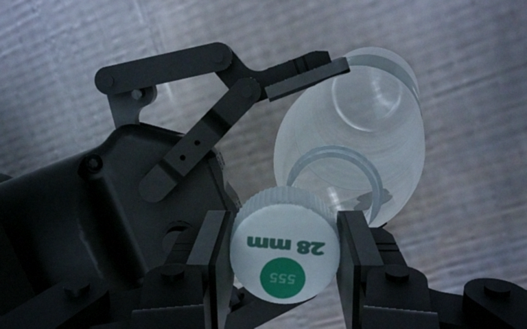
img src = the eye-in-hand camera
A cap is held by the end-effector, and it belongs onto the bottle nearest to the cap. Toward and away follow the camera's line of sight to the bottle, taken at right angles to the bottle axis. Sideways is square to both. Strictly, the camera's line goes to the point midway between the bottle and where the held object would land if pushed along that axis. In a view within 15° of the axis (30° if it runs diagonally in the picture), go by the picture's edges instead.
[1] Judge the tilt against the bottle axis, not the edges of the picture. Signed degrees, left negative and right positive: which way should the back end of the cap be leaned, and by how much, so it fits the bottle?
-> -11°
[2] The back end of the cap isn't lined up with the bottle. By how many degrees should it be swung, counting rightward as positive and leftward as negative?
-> -11°
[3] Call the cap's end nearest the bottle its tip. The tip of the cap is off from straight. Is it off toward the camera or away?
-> away
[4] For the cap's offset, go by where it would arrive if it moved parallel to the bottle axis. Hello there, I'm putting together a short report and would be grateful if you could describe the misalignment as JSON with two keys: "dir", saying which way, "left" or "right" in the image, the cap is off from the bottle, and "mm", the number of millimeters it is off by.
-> {"dir": "left", "mm": 8}
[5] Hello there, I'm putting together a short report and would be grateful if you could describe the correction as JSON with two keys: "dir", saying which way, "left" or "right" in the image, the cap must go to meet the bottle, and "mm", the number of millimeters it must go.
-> {"dir": "right", "mm": 8}
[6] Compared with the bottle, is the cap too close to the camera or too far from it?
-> Too far
